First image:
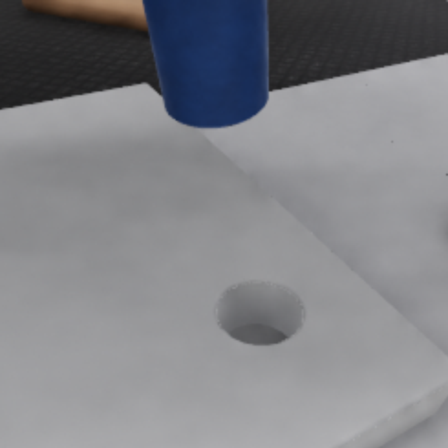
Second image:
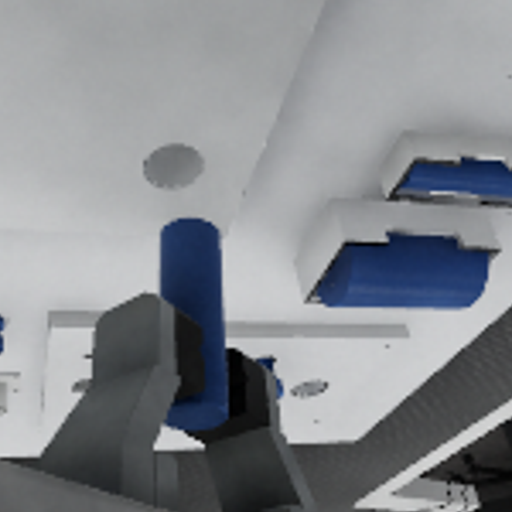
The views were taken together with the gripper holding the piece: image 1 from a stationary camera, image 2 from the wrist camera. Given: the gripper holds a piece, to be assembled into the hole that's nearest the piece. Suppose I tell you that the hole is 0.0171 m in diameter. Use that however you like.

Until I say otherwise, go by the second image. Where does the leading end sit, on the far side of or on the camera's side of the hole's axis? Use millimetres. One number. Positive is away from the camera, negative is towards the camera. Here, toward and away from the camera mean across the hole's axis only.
-11.7
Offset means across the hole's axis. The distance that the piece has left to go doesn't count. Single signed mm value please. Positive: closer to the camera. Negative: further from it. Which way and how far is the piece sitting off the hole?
11.7
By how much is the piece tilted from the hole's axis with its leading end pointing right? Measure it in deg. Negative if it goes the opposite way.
+7
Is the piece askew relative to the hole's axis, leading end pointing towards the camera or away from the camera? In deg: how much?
Away, 1°
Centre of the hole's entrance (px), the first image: (259, 309)
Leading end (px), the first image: (216, 102)
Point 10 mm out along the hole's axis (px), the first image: (262, 271)
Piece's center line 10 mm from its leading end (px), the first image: (207, 21)
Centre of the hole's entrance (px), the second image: (174, 168)
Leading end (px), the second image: (190, 236)
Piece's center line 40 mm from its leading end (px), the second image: (192, 379)
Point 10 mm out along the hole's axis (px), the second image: (178, 194)
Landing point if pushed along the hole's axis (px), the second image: (173, 137)
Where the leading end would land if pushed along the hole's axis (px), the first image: (220, 280)
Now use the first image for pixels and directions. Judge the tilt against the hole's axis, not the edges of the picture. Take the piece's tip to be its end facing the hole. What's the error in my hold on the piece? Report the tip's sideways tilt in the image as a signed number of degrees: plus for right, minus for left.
5°
